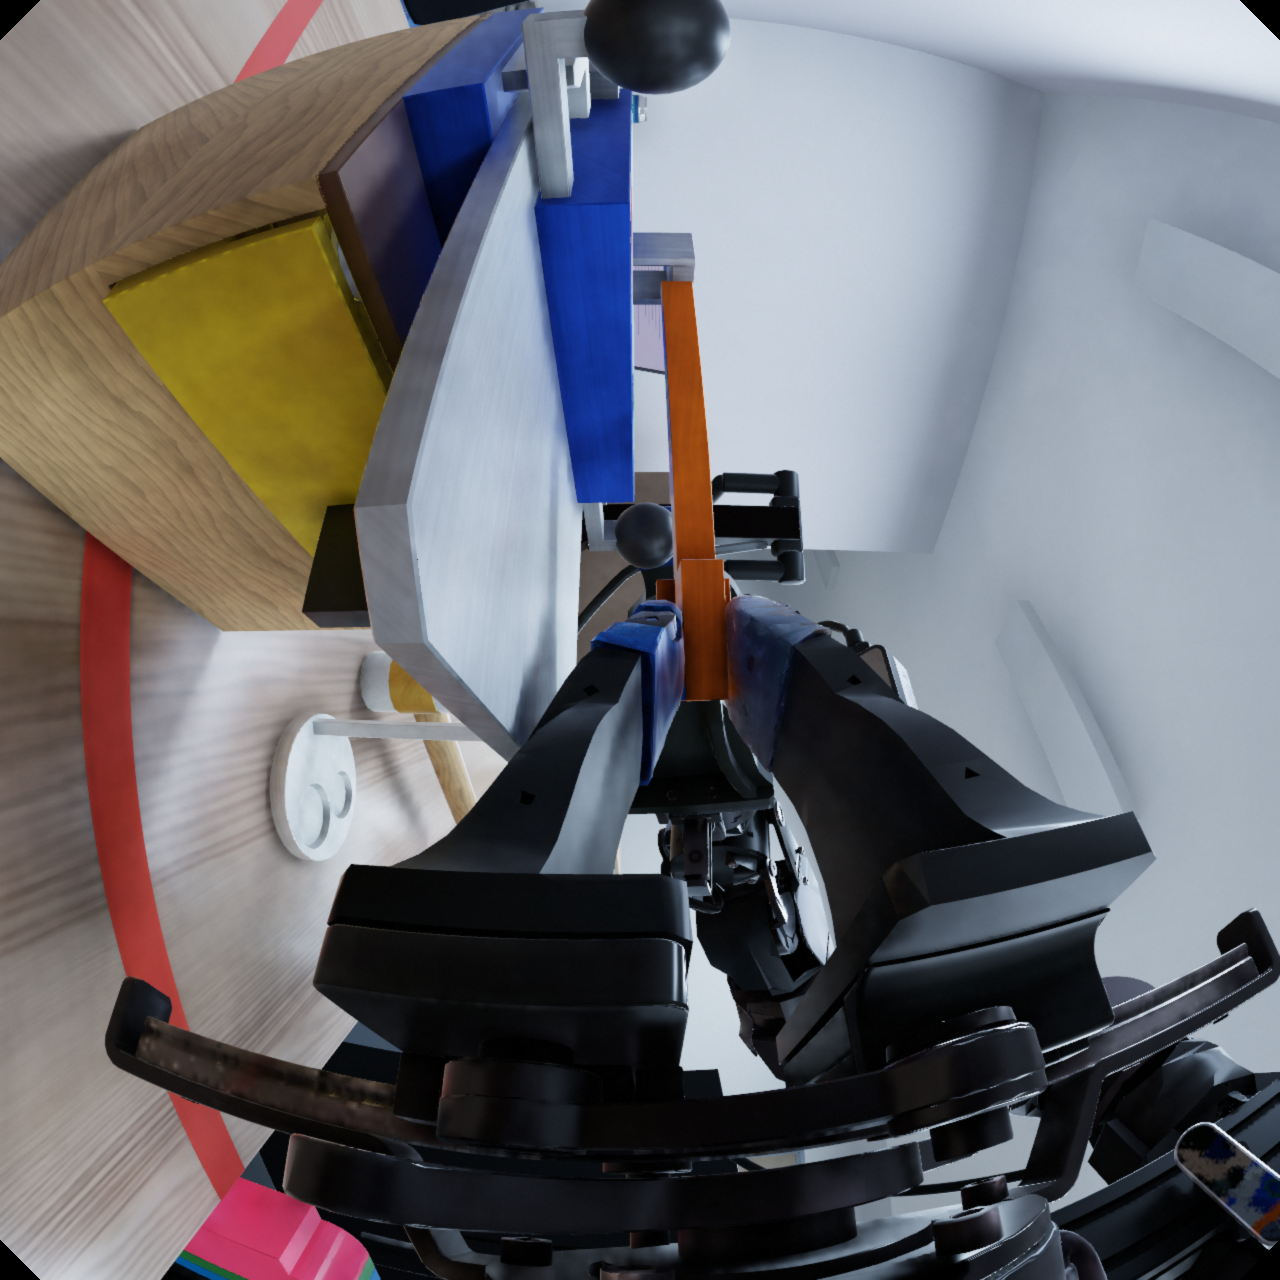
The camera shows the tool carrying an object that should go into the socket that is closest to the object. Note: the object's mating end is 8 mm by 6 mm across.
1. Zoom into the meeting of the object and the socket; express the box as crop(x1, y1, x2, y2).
crop(580, 250, 750, 420)
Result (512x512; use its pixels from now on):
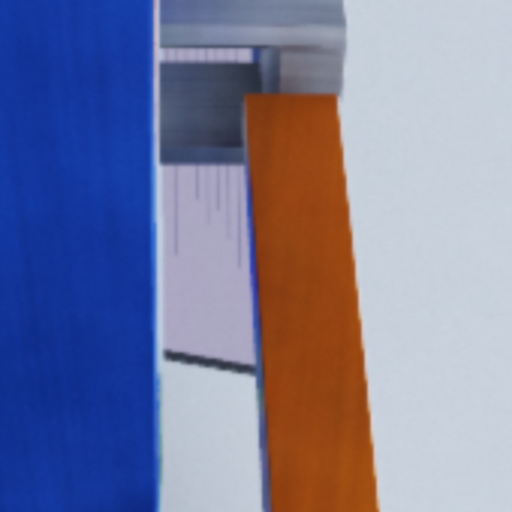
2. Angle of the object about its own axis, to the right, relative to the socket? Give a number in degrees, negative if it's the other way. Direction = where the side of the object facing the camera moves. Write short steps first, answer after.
Across its leading end, its midline runs from (242, 108) to (336, 109)
Matched to the socket, that would run from (242, 108) to (336, 109)
So it's rolled about 0°
Answer: 0
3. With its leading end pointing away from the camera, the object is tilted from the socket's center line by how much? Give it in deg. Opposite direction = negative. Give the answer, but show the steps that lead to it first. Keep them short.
Leading end at (289, 108)
30 mm back along its center line: (309, 398)
If it were straight, that would be at (307, 332)
The difference has a component of 77.0 px further from the camera
At about 9.2 px/mm, that's 77.0 / 9.2 = 8.4 mm
Its back end leans asin(8.4 / 30) = 16° that way, so its leading end points nearer to the camera
Answer: -16
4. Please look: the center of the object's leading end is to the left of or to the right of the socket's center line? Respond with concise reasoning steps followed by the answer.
Leading end at (289, 108), socket at (204, 95)
Gap along the axis ≈ 3.4 mm
Pushed straight in, it lands at (287, 87)
Its miss has a component of 84.3 px to the right
Scale that way ≈ 11.54 px/mm
Offset = 84.3 / 11.54 = 7.3 mm
Answer: Right
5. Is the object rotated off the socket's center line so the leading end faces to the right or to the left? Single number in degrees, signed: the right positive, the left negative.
0
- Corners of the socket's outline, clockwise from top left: (137, 51), (271, 51), (267, 139), (139, 139)
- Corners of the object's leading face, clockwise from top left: (243, 90), (338, 90), (334, 126), (242, 126)
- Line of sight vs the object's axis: 51°
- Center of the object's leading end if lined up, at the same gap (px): (204, 117)
